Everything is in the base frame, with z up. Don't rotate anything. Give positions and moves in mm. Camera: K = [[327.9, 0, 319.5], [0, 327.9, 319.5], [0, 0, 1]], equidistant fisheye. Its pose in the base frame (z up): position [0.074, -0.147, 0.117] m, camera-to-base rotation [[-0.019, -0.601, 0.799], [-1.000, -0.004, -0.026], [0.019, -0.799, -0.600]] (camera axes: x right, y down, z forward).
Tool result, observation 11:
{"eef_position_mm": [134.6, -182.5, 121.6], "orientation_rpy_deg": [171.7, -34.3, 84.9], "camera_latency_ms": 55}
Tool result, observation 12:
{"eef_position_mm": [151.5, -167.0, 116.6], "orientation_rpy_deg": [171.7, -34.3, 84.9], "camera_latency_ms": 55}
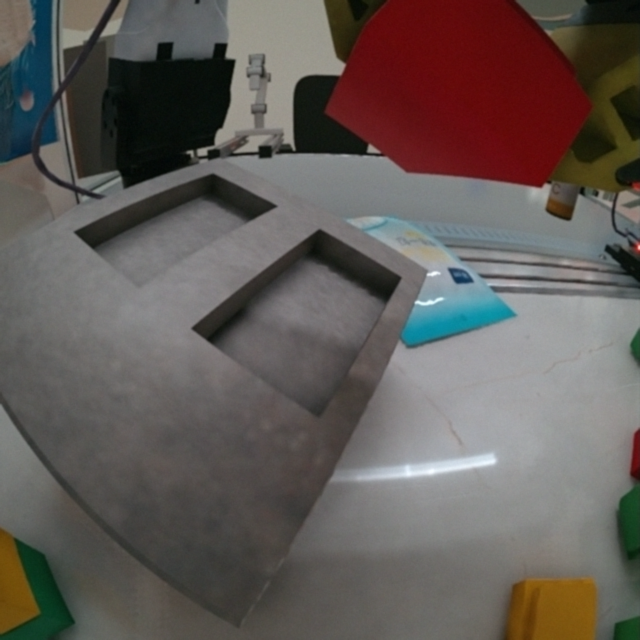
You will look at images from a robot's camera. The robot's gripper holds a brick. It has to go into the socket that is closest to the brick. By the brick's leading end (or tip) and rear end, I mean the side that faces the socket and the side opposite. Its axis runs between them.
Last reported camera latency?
55 ms
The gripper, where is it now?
[151.5, -167.0, 116.6]
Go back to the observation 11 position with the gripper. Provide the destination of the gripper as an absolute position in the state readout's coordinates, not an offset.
[134.6, -182.5, 121.6]
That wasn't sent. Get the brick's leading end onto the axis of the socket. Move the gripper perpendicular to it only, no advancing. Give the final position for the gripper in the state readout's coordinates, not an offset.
[151.6, -166.8, 116.7]
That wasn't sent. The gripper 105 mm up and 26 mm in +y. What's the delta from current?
[0.0, 26.0, 105.0]
